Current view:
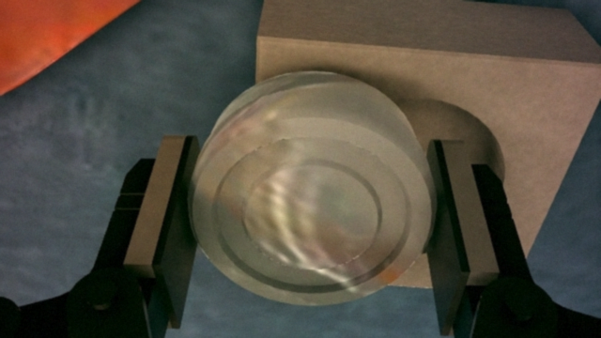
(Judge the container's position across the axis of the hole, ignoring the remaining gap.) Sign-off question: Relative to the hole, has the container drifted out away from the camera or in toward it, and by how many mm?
In toward the camera, 13 mm
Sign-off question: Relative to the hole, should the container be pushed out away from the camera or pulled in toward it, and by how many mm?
Out away from the camera, 13 mm
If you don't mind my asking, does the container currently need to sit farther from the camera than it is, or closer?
farther
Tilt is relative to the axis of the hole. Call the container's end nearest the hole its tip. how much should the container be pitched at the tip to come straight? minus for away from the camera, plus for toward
+5°
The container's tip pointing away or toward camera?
away
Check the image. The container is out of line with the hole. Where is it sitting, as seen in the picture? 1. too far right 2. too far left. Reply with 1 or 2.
2
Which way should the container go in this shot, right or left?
It should go right.
